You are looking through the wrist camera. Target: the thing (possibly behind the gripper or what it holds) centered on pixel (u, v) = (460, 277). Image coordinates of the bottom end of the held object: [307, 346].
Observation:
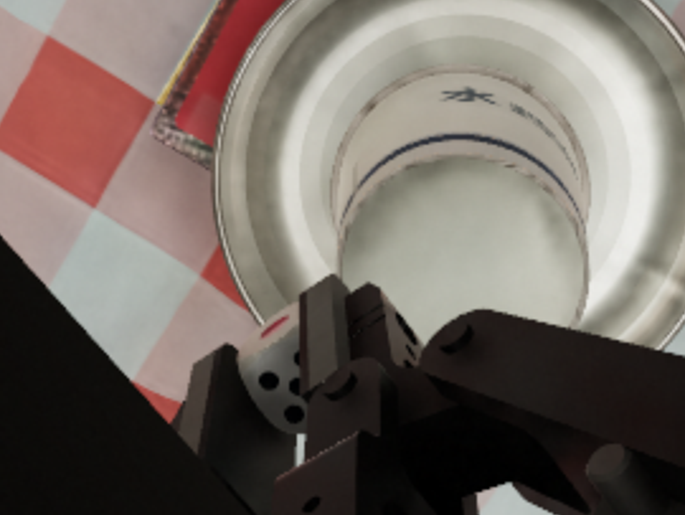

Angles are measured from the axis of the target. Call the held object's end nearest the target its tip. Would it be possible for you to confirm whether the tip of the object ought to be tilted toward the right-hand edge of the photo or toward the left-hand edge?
It ought to be tilted toward the right-hand edge.

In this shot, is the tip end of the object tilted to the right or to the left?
It's tilted to the left.

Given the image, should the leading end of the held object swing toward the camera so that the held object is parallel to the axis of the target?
no

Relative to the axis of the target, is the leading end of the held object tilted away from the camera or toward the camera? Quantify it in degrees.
toward, 3°

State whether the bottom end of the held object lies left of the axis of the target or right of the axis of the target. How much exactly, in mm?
left, 27 mm

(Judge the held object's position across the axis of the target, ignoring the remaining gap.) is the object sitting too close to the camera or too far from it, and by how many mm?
too far from the camera, 10 mm

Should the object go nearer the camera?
Yes

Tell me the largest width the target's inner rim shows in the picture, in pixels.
242 px

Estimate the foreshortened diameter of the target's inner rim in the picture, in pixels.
233 px

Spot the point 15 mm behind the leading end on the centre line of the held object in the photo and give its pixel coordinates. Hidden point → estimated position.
[300, 380]

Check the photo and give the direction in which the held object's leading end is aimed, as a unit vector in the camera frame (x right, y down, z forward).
[0.08, -0.26, 0.96]

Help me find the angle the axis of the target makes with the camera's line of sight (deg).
16°

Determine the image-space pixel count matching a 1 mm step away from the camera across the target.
4.7

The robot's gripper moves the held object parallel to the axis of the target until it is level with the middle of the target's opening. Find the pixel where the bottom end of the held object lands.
[325, 298]

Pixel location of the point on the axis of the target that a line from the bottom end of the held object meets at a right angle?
[461, 323]

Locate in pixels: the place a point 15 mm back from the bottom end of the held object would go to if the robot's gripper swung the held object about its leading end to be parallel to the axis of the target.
[297, 375]
